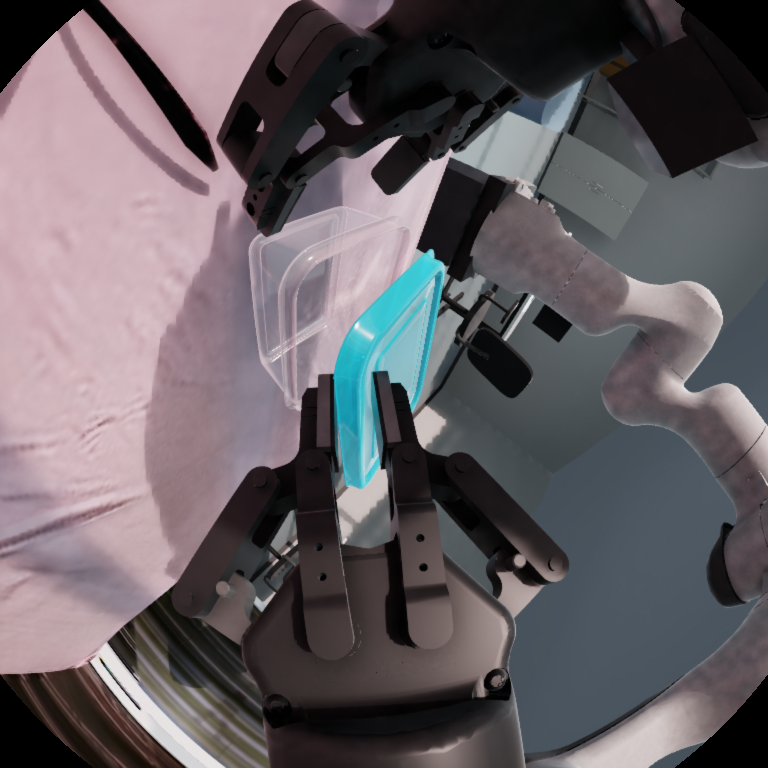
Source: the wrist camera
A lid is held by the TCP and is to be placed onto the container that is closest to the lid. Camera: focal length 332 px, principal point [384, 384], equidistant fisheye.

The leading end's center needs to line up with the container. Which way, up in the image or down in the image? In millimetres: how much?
up, 14 mm
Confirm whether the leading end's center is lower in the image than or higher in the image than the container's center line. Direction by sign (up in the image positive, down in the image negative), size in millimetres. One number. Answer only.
-14
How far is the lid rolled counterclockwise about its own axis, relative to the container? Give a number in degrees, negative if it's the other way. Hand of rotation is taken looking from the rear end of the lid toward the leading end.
0.9
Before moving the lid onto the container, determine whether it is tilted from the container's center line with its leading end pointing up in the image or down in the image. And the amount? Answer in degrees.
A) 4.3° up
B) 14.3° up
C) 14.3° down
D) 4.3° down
C
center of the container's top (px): [350, 325]
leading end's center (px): [387, 380]
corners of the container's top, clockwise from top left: [293, 270], [417, 219], [378, 353], [296, 420]
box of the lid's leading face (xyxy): [329, 242, 435, 495]
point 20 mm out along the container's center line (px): [372, 342]
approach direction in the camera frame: [-0.76, -0.60, 0.25]
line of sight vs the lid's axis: 74.5°
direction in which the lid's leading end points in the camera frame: [-0.88, -0.38, 0.27]
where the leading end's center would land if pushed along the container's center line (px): [337, 342]
